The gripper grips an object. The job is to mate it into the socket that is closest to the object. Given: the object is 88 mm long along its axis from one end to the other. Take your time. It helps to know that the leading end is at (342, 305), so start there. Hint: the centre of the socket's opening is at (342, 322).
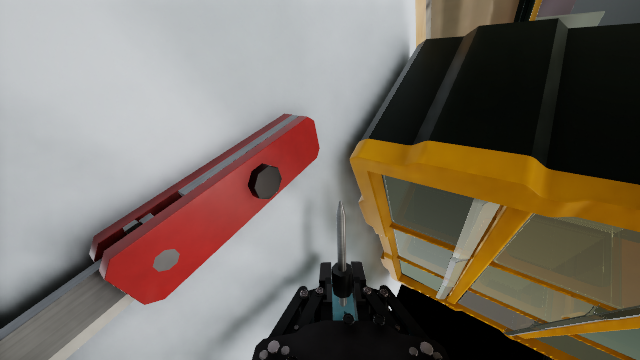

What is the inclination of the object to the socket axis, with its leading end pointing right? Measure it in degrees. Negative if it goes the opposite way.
1

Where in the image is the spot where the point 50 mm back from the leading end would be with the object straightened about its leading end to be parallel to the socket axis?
(342, 259)

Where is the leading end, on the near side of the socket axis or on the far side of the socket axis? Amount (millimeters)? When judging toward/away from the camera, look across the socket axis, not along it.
far side, 6.4 mm

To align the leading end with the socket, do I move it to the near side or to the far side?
near side

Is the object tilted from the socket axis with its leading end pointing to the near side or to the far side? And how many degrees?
near side, 9°

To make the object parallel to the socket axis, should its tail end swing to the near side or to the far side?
near side

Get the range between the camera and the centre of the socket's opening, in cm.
20.3 cm

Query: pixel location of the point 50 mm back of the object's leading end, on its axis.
(341, 251)

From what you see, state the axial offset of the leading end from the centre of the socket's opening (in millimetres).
12.4 mm

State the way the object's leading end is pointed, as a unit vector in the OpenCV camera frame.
[0.05, 0.93, 0.36]

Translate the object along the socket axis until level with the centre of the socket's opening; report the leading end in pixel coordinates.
(342, 314)
